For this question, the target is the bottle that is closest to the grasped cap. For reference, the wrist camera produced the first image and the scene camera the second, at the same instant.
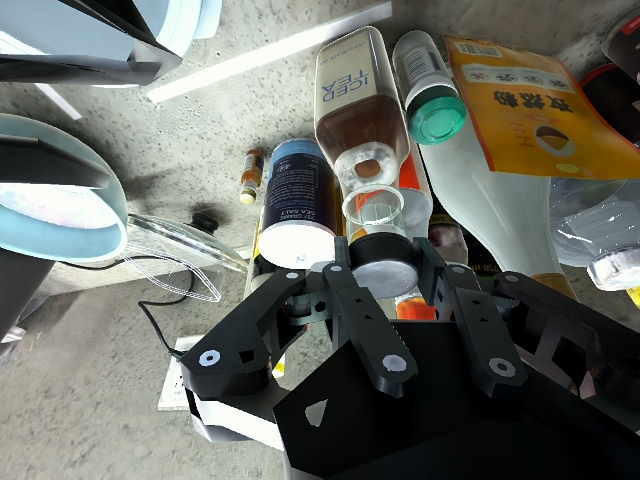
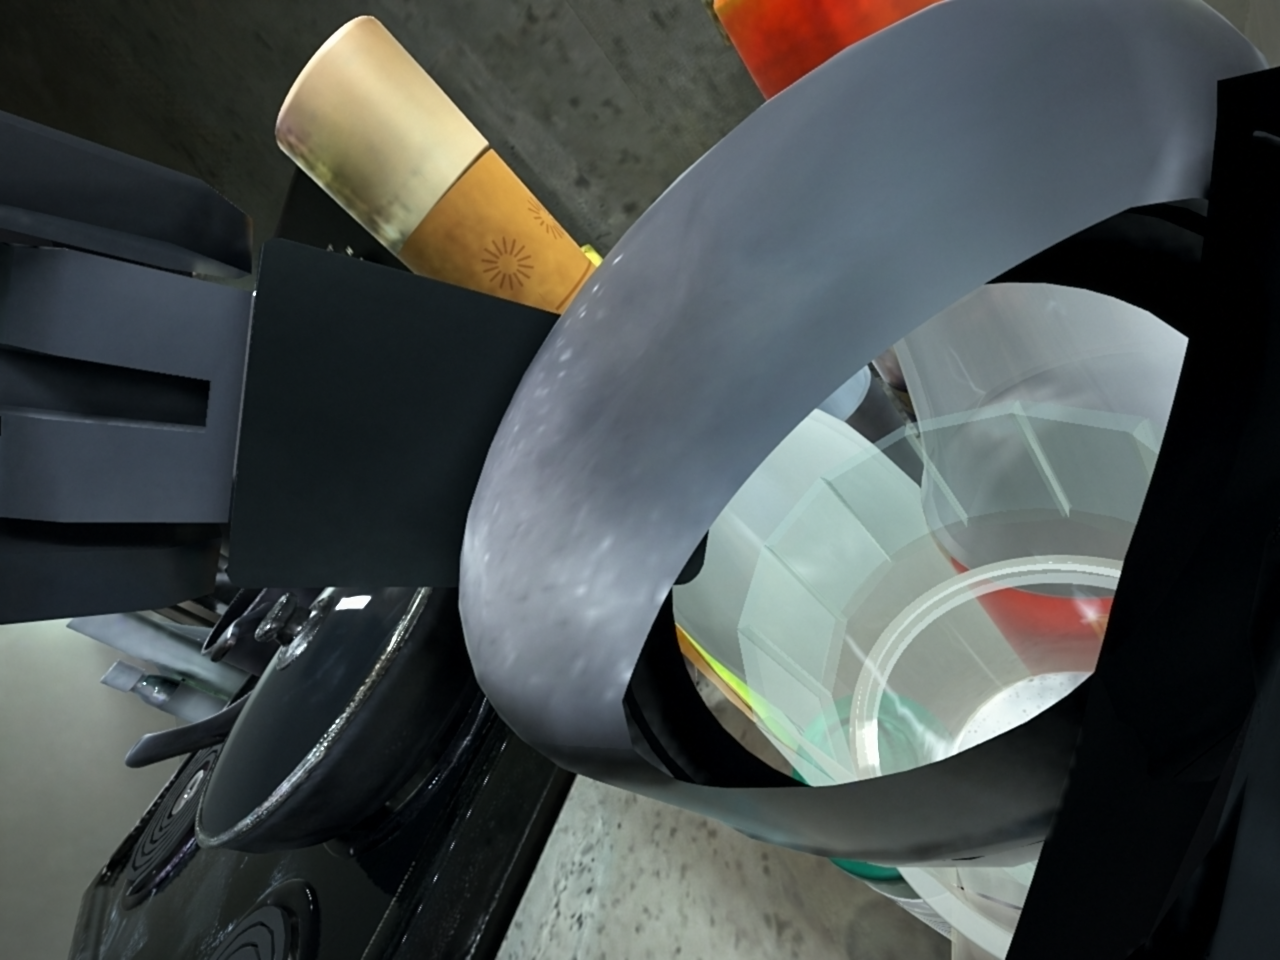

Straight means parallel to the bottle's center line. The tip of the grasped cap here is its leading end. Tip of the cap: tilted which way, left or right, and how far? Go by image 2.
5.9° to the right

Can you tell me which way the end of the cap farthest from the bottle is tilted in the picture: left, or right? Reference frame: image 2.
Left

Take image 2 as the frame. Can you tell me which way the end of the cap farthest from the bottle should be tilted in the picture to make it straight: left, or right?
Right

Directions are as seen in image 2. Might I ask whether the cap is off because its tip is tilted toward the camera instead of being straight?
No

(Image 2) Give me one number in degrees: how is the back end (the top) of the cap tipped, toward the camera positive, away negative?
+5.3°

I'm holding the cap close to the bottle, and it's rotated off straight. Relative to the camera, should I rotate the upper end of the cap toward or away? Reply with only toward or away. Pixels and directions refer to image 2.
away
